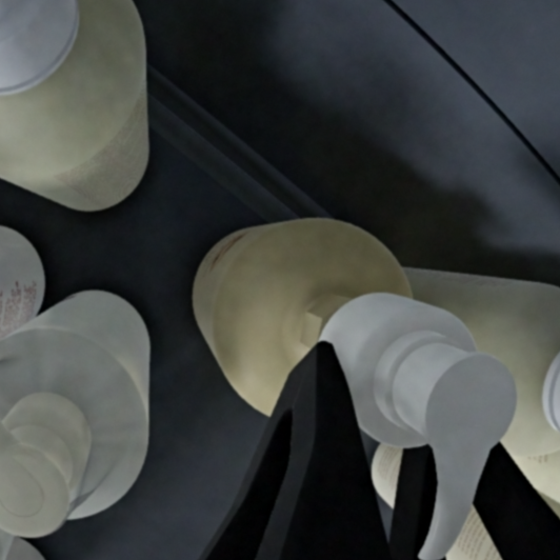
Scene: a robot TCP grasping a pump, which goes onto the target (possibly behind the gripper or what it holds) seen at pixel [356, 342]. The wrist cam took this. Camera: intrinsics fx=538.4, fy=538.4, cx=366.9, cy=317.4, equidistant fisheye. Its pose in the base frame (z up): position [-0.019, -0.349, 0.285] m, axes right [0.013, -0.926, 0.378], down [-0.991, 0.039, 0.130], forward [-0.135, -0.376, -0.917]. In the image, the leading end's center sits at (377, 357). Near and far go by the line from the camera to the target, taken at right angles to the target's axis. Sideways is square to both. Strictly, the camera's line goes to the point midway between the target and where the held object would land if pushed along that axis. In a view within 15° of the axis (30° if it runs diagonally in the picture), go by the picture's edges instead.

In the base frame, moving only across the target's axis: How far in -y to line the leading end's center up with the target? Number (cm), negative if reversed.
+0.6

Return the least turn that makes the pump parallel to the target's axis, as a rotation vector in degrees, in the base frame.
[0, 1, 0]

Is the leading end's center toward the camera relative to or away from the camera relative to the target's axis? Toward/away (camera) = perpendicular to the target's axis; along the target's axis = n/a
Toward

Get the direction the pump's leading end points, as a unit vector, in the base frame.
[0.01, -0.01, -1.00]
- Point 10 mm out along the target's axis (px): (369, 348)
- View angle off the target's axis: 23 deg
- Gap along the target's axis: 2.8 cm
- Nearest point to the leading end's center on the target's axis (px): (400, 363)
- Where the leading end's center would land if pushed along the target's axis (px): (337, 337)
